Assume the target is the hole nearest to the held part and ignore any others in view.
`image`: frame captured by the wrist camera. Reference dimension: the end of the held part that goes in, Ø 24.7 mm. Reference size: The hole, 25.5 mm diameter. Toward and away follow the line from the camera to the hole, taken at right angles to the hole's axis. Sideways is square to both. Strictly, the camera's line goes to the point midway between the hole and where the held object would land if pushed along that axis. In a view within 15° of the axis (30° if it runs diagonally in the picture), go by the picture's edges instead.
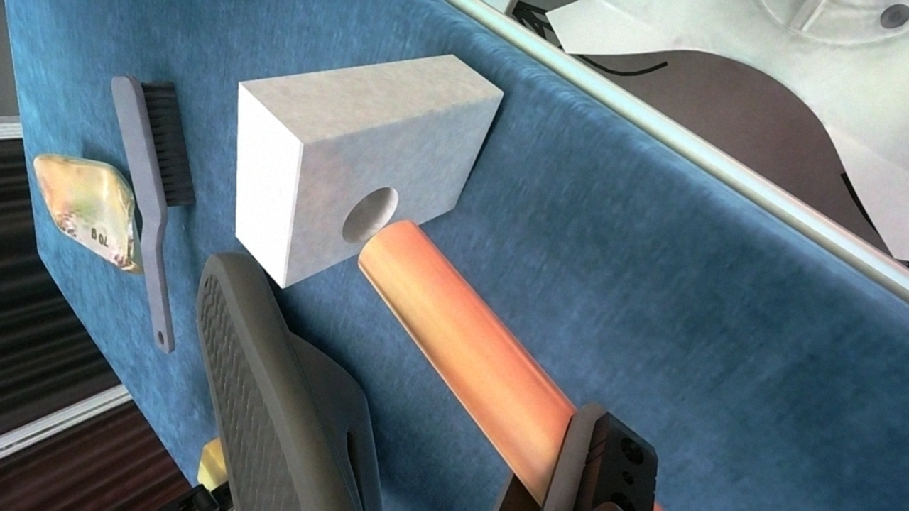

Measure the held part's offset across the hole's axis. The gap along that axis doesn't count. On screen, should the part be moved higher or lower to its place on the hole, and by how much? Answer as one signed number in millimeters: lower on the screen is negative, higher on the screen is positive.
+3.3 mm
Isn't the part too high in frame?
No
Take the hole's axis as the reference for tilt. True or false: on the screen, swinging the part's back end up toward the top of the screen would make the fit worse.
False
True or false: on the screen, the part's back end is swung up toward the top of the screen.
False
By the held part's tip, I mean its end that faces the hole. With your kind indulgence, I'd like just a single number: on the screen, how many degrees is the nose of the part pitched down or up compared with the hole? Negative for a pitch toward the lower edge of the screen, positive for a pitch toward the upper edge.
+6°
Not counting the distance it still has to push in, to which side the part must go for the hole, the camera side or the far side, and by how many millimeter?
To the far side, 3.1 mm.
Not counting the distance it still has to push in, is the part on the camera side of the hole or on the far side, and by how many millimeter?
On the camera side, 3.1 mm.
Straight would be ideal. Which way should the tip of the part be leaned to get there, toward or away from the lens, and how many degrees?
Toward the lens, 2°
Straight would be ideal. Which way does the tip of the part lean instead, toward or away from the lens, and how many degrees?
Away from the lens, 2°
